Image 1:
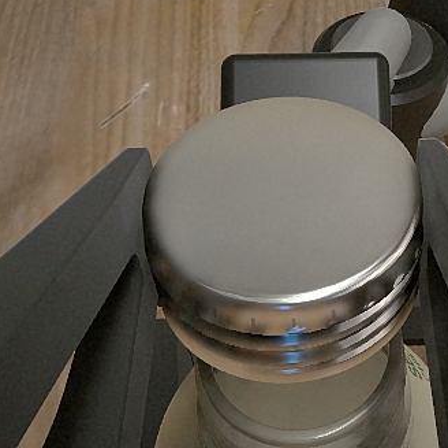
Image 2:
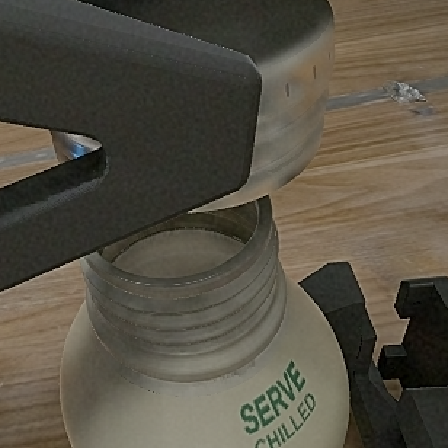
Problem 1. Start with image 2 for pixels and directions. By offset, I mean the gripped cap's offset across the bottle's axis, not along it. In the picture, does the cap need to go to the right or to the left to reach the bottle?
It needs to go to the left.
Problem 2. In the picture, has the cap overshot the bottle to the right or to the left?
It has overshot to the right.
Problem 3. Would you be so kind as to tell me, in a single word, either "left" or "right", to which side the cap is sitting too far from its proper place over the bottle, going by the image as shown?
right
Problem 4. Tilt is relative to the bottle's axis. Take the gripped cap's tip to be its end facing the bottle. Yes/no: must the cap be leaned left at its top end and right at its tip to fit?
yes
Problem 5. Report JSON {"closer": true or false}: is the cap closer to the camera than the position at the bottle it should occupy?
{"closer": false}
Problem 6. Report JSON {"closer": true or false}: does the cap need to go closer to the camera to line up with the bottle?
{"closer": true}
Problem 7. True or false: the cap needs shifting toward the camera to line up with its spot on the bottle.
True
